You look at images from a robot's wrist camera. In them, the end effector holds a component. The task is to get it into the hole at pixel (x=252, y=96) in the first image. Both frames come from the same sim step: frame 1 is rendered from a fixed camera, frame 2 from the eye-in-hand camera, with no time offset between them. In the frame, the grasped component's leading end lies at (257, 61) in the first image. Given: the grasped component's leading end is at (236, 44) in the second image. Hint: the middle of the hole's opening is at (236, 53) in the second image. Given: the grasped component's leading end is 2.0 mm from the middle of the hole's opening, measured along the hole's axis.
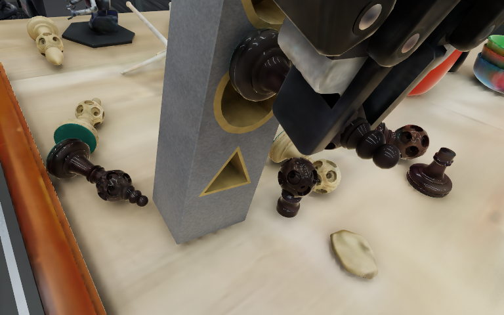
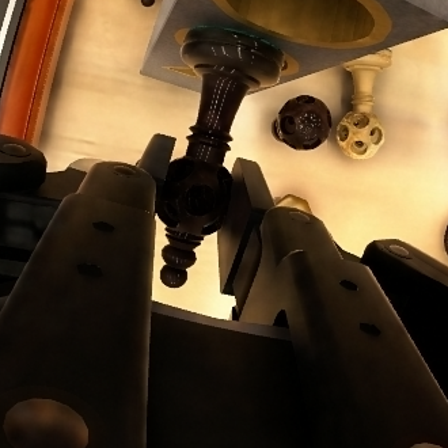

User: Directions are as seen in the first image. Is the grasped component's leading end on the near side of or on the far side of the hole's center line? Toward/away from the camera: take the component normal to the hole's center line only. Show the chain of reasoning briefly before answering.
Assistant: The first image: leading end at (257, 61), hole at (252, 96)
The second image: leading end at (236, 44), hole at (236, 53)
Let g be the gap along the axis, d the offset away from the first image's camera, and s the offset downward in the first image
s ≈ -12.4 mm
In the first image it looks -7.3 mm out along the axis: 0.73 g + 0.68 d + 0.04 s = -7.3
In the second image it looks -0.6 mm across the axis (right is positive): 0.74 d - 0.67 s = -0.6
Solving: g = 1.9 mm, d = -12.0 mm
Final answer: near side
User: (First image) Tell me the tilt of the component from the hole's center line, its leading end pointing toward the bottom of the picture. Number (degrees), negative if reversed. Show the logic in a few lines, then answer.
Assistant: Leading end at (257, 61)
50 mm back along its center line: (347, 130)
If it were straight, that would be at (348, 128)
The difference has a component of 2.3 px toward the bottom of the picture
At about 3.33 px/mm, that's 2.3 / 3.33 = 0.7 mm
Its back end leans asin(0.7 / 50) = 1° that way, so its leading end points toward the top of the picture
Final answer: -1
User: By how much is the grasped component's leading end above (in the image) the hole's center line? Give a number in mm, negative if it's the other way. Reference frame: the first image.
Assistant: 12.4
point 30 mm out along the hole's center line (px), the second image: (210, 147)
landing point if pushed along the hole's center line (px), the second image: (238, 37)
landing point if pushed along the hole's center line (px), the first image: (254, 59)
